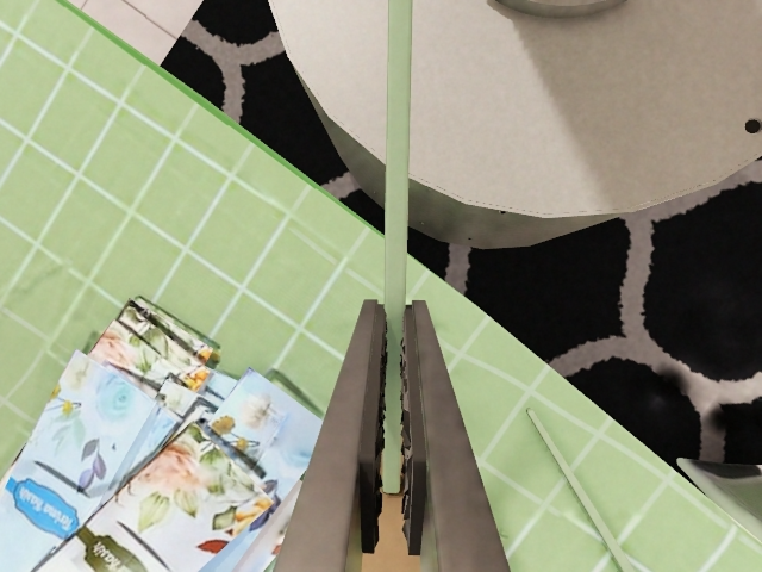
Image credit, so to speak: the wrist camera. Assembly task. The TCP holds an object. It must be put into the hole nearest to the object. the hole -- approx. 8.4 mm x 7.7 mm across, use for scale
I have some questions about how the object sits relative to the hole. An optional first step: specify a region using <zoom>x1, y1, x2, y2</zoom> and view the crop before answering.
<zoom>320, 410, 440, 530</zoom>
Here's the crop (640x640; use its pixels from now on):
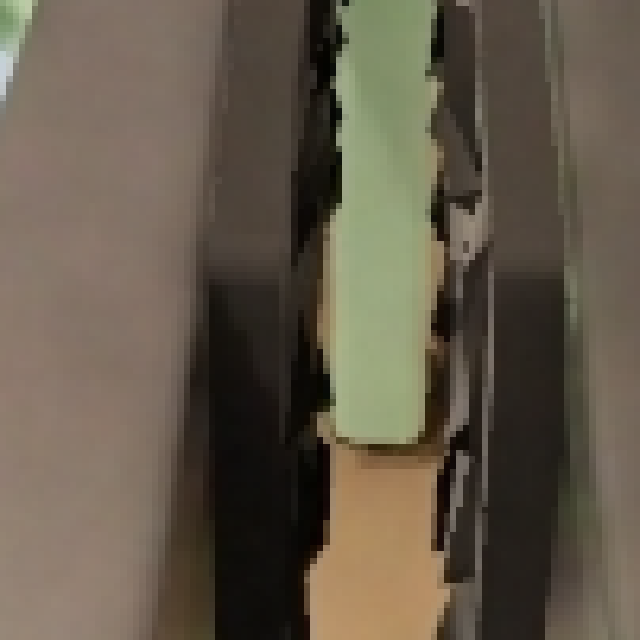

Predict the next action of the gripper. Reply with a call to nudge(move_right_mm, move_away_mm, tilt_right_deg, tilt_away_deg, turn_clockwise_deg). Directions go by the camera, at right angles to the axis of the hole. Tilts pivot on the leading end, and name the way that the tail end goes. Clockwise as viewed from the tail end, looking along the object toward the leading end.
nudge(0.7, 2.6, -5, -2, 0)

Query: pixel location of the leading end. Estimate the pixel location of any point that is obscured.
[377, 409]

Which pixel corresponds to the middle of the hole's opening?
[384, 394]

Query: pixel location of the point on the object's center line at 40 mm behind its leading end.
[385, 15]

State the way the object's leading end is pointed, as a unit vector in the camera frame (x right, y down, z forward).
[0.00, 0.89, 0.45]

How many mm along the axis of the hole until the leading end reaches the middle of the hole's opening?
2.7 mm

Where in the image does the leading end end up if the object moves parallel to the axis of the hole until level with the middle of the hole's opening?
[380, 430]

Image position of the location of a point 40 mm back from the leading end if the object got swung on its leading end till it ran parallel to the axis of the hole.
[326, 36]

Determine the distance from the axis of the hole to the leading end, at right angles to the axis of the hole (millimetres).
2.6 mm
